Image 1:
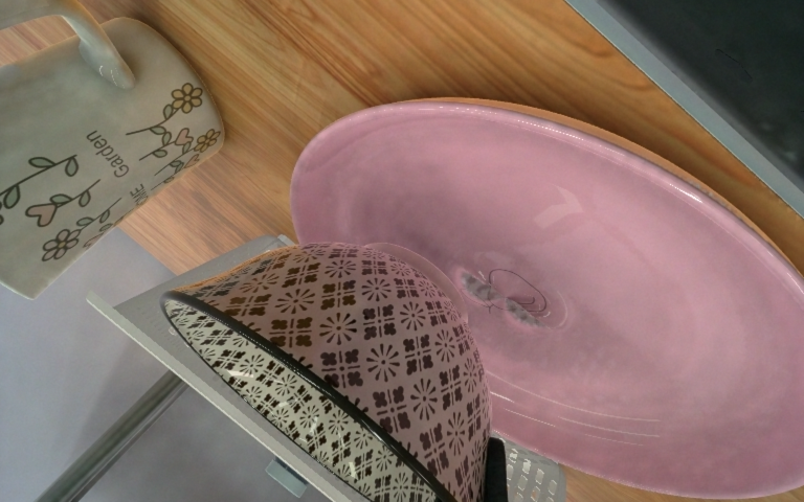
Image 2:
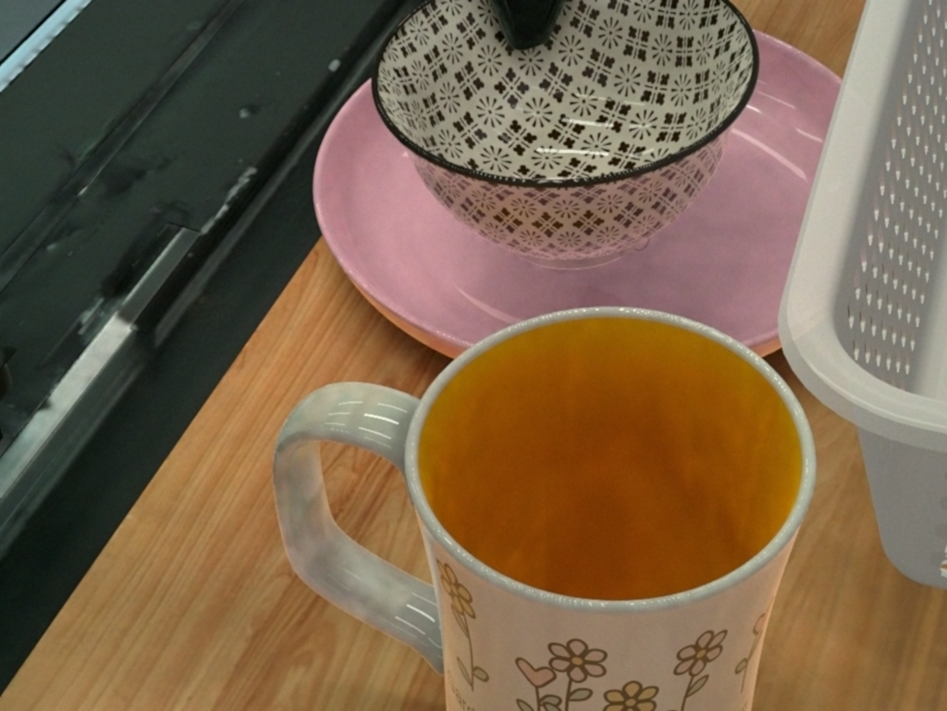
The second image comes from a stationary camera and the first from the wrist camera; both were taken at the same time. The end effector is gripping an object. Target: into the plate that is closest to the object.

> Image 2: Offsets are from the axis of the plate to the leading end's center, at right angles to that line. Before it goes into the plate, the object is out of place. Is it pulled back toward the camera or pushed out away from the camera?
Pulled back

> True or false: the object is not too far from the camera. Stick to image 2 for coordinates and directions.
True

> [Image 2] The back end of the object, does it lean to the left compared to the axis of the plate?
Yes

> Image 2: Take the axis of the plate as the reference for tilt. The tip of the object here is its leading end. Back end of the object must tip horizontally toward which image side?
Right

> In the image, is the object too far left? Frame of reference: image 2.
Yes

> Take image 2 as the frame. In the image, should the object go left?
No
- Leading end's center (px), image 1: [409, 291]
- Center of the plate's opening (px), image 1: [482, 339]
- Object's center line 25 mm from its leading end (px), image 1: [373, 339]
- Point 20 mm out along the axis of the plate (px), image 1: [458, 381]
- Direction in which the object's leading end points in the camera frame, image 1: [0.53, -0.64, 0.55]
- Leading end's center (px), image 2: [574, 218]
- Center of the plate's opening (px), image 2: [602, 163]
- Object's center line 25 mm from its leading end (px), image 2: [569, 157]
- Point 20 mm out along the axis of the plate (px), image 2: [603, 116]
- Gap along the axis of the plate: 3.7 mm
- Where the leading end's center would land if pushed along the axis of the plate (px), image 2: [574, 227]
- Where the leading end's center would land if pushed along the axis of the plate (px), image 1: [414, 285]

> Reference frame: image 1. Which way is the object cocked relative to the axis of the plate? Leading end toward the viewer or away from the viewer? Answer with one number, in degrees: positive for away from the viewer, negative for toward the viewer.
3

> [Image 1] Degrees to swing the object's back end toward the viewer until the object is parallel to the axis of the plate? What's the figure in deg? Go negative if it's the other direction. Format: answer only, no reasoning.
-3
